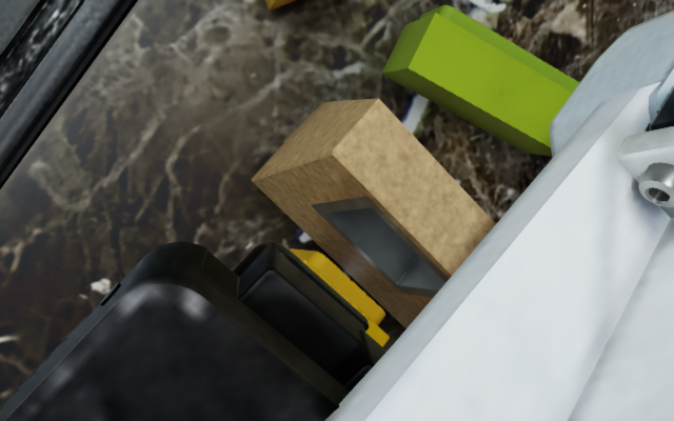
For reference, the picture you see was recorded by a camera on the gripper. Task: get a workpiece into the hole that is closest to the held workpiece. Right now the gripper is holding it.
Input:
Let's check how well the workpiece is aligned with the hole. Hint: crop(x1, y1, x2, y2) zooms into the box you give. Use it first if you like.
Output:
crop(230, 110, 530, 410)
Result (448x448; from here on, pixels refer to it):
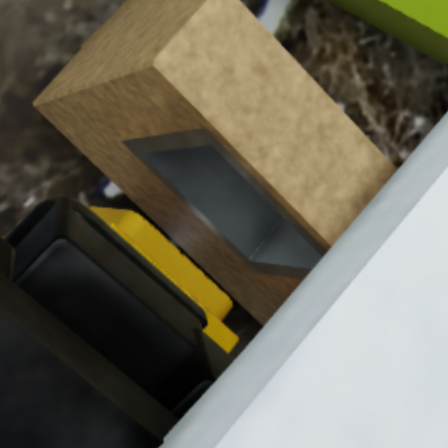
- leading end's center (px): (159, 253)
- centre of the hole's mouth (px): (233, 209)
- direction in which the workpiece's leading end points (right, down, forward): [0.61, -0.74, 0.28]
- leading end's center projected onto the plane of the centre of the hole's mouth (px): (206, 195)
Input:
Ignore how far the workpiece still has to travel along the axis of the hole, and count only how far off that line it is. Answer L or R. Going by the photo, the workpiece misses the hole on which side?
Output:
L
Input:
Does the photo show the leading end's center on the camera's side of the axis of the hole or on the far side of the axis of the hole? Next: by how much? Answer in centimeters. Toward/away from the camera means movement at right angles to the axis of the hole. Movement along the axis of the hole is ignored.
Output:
far side, 0.43 cm
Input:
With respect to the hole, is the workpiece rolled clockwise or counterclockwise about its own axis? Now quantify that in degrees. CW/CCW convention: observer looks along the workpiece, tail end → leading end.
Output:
clockwise, 1 deg
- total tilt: 1 deg
